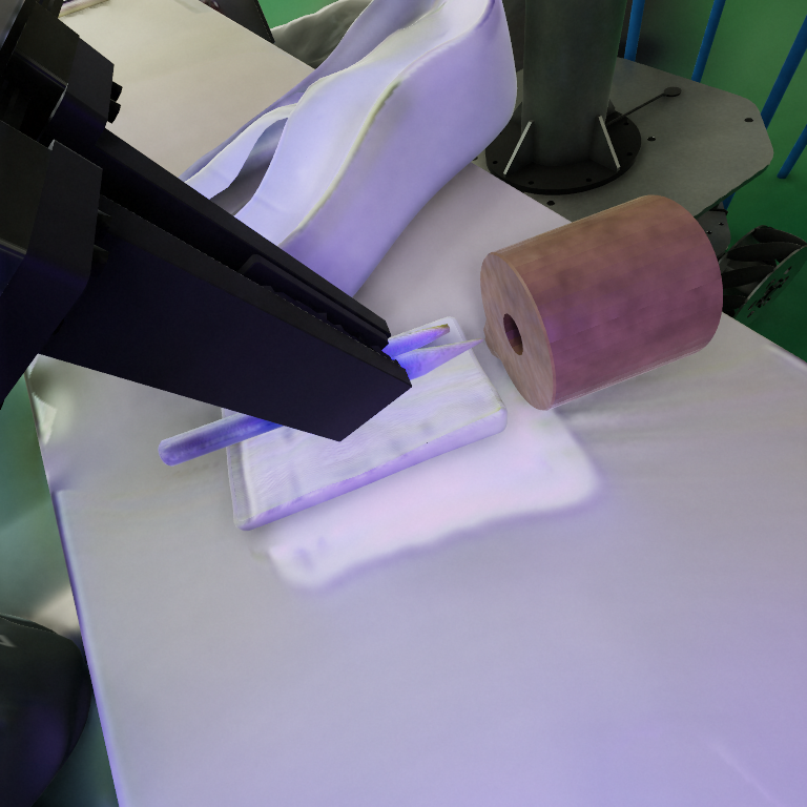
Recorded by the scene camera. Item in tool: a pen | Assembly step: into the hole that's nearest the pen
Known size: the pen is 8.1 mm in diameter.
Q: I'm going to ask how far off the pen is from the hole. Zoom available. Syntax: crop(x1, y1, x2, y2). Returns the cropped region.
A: crop(390, 230, 560, 400)
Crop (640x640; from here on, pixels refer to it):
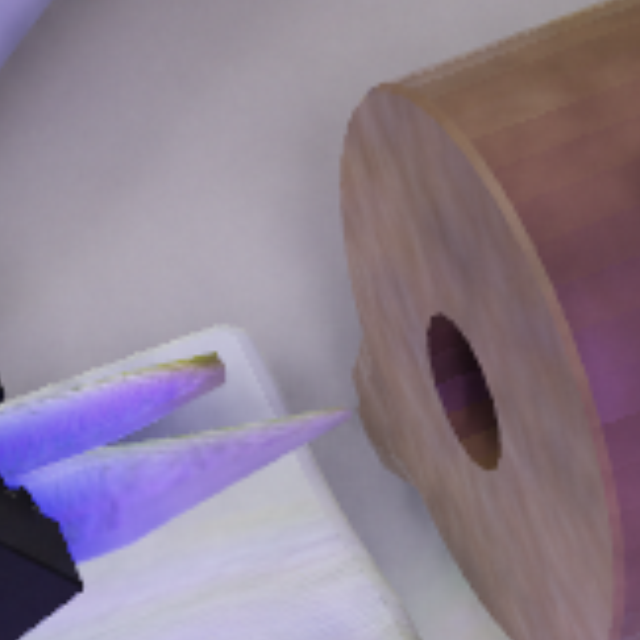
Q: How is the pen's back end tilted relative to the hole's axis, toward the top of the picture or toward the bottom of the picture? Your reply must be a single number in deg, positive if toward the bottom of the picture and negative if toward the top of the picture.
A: -1
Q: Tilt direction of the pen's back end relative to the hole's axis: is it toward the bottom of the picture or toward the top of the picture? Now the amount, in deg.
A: up, 1°
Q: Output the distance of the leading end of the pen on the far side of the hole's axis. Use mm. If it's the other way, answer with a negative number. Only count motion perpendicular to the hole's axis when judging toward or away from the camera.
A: -0.8
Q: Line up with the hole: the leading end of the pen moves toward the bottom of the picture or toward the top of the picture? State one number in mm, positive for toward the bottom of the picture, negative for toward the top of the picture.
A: 1.8
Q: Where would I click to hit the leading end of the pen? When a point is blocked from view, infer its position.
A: [349, 412]
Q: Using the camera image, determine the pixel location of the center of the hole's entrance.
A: [462, 393]
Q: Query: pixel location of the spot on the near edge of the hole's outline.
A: [487, 384]
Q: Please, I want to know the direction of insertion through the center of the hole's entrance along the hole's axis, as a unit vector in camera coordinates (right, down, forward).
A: [0.93, -0.36, 0.03]
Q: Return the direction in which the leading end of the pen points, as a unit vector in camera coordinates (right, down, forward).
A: [0.94, -0.34, 0.02]
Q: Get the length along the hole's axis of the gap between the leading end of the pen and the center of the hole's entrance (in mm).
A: 9.3 mm
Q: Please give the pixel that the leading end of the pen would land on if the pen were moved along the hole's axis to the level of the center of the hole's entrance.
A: [458, 370]
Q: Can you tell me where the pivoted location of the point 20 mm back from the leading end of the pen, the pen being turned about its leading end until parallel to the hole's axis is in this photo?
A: [113, 501]
